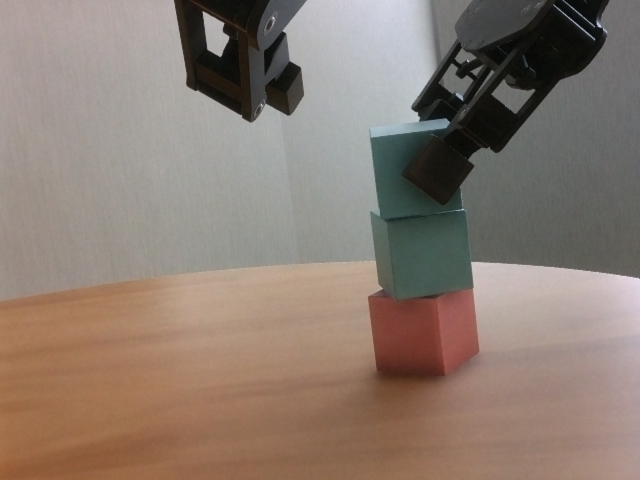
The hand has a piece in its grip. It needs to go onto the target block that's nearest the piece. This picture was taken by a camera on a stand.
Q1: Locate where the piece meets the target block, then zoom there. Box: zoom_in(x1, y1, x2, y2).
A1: zoom_in(350, 80, 540, 270)
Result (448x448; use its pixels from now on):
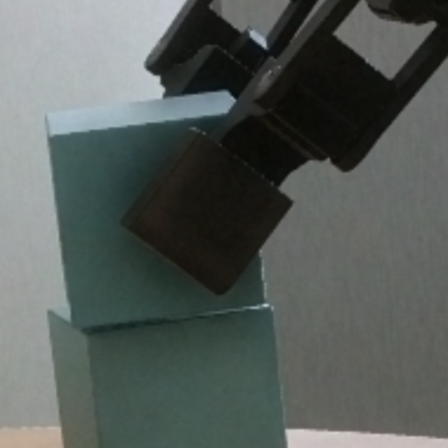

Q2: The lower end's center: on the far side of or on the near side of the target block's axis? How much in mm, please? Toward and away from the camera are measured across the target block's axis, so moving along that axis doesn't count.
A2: Can't tell exactly from this view: somewhere between 12.0 mm to the near side and 2.0 mm to the near side. A closer look or another angle would help.

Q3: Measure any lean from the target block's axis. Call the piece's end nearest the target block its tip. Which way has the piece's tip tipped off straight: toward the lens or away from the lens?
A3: Away from the lens, by 2°.

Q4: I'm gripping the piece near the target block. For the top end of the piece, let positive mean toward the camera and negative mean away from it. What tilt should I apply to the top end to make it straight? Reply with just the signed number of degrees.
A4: -2

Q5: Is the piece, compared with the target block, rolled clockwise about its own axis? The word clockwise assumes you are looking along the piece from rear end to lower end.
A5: yes

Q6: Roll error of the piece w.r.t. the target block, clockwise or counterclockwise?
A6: clockwise

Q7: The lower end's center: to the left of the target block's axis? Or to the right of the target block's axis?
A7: right

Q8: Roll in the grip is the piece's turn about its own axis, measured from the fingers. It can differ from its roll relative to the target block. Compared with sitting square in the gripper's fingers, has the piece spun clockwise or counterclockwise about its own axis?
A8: clockwise

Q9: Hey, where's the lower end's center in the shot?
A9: (162, 299)

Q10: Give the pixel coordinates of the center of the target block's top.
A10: (156, 306)

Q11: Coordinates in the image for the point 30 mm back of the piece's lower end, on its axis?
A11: (141, 112)

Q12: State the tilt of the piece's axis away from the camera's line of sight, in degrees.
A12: 79°

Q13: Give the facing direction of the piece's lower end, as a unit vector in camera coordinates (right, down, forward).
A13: [0.13, 0.97, 0.21]

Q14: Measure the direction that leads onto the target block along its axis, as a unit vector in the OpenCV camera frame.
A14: [0.13, 0.98, 0.18]

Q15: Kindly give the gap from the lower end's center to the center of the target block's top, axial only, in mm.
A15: 1.7 mm

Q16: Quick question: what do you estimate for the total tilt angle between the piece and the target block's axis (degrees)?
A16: 2°
